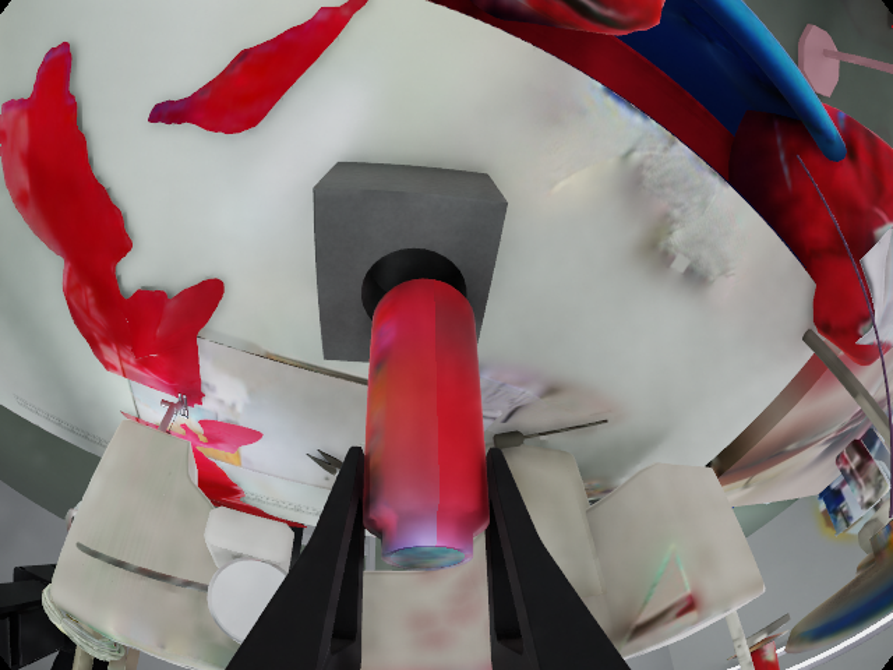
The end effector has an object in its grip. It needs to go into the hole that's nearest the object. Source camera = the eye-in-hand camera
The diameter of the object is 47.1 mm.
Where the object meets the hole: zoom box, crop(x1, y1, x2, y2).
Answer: crop(280, 200, 720, 640)
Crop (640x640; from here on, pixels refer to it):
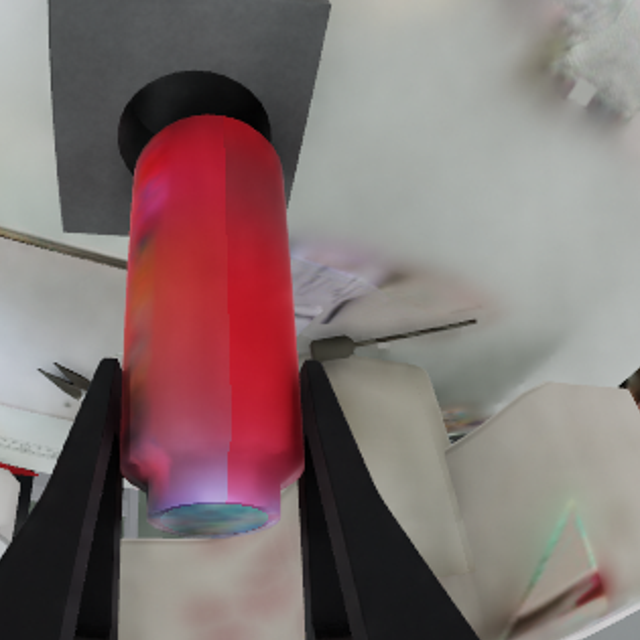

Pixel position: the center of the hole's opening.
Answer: (194, 140)

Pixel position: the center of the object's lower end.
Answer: (208, 174)

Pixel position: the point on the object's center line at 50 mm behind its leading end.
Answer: (209, 290)

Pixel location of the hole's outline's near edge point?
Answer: (193, 70)

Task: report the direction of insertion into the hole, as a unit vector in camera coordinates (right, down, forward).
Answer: [-0.06, -0.61, 0.79]

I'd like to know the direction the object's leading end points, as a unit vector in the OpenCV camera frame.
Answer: [-0.05, -0.62, 0.78]

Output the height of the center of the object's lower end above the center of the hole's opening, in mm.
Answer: 3.2 mm

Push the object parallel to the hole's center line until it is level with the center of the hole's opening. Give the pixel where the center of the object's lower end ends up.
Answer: (208, 168)

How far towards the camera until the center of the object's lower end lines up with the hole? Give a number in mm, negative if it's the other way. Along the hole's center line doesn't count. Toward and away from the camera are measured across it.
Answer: 10.9

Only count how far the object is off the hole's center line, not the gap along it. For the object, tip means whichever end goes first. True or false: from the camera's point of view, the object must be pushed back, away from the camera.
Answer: False

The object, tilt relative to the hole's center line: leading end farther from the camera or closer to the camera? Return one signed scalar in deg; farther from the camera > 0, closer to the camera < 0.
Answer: 0

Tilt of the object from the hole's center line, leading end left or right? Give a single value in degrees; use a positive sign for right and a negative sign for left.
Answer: 1

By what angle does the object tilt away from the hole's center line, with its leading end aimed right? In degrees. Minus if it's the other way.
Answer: 1
